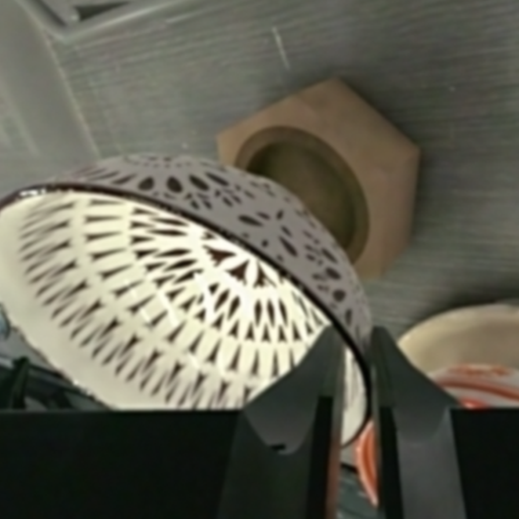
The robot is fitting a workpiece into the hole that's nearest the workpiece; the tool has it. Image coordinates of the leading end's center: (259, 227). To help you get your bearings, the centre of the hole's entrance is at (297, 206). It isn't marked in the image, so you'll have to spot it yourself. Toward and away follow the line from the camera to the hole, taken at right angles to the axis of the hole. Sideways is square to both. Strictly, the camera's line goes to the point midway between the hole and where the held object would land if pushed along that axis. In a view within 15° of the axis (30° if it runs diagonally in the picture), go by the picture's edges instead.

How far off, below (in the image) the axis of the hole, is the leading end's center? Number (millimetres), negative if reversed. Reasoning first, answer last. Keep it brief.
Leading end at (259, 227), hole at (297, 206)
Gap along the axis ≈ 26.1 mm
Pushed straight in, it lands at (298, 200)
Its miss has a component of 4.3 px toward the top of the picture
Scale that way ≈ 2.46 px/mm
Offset = 4.3 / 2.46 = 1.7 mm
So: -1.7
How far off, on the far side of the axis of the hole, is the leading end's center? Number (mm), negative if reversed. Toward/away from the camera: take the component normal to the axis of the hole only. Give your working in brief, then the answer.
Leading end at (259, 227), hole at (297, 206)
Gap along the axis ≈ 26.1 mm
Pushed straight in, it lands at (298, 200)
Its miss has a component of 4.9 px nearer to the camera
Scale that way ≈ 1.78 px/mm
Offset = 4.9 / 1.78 = 2.8 mm
So: -2.8
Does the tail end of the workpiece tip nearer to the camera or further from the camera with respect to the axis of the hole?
Nearer
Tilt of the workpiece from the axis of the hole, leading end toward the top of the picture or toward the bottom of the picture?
Up
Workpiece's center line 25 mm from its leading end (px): (229, 273)
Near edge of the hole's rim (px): (340, 175)
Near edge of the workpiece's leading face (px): (299, 197)
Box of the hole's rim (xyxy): [243, 141, 355, 264]
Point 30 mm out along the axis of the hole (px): (252, 239)
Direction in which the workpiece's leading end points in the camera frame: [0.25, -0.66, 0.71]
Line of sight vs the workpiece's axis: 47°
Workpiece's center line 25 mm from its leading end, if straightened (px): (213, 260)
